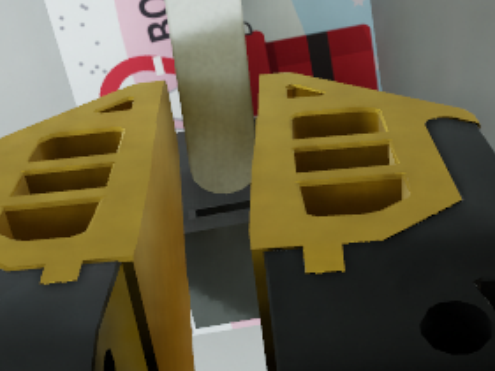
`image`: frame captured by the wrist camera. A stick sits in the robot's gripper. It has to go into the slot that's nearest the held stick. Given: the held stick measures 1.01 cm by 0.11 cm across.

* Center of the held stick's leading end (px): (227,191)
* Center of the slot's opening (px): (230,207)
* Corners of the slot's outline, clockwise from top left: (195,210), (264,197), (266,205), (195,217)
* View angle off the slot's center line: 51°
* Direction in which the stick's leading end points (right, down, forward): [0.14, 0.81, 0.57]
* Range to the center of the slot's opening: 18.8 cm
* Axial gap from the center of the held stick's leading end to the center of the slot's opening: 5 mm
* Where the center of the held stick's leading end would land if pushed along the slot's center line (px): (233,216)
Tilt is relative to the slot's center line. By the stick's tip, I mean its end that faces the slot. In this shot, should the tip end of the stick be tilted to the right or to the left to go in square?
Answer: It should be tilted to the right.
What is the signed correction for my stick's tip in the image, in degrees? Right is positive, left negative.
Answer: 4°
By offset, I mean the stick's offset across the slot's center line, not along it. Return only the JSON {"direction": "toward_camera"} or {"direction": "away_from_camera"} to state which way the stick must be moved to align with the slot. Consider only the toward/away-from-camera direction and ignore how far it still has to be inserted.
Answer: {"direction": "away_from_camera"}
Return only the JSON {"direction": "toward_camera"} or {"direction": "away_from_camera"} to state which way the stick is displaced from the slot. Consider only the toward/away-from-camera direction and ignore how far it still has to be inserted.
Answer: {"direction": "toward_camera"}
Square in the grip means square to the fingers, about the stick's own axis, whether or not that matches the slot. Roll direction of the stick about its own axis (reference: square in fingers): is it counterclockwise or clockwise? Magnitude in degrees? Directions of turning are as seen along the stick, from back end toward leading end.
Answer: Counterclockwise, 3°
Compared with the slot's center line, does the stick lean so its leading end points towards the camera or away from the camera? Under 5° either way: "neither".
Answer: neither
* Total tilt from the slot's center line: 4°
